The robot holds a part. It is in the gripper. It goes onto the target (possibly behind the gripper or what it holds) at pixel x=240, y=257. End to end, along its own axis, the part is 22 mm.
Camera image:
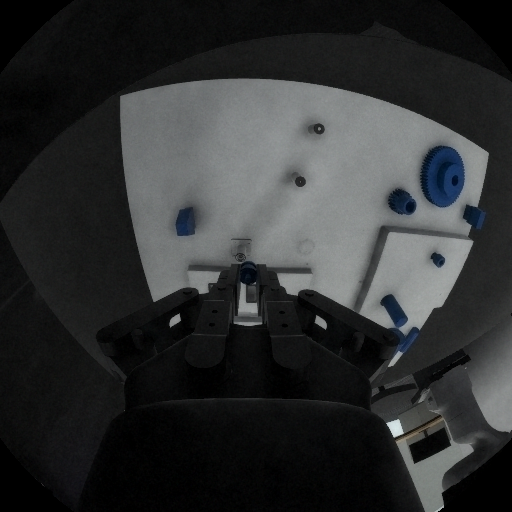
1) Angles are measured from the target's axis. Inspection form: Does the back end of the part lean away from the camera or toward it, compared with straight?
The back end leans 15° toward the camera.

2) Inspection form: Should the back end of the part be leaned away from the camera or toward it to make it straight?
The back end should be leaned 15° away from the camera.

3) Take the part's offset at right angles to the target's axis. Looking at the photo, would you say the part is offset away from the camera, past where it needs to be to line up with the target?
Yes

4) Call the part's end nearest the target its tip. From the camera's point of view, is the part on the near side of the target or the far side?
The far side.

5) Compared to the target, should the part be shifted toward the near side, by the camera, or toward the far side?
Toward the near side, 3.0 mm.

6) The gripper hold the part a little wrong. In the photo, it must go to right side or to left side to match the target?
Left side
